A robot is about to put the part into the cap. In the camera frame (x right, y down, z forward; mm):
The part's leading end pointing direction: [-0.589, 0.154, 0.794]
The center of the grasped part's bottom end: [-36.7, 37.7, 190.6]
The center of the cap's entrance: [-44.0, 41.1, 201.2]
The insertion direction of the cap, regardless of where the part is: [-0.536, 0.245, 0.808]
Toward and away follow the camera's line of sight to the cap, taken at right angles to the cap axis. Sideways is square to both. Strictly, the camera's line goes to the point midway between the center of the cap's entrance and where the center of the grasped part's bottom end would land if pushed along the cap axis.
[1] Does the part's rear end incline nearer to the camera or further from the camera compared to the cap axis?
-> further
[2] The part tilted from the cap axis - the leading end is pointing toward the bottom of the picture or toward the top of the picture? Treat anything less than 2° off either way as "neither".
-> up
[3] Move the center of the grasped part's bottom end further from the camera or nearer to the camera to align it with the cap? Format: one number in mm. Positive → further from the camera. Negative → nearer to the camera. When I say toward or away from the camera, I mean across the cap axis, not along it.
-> -0.3
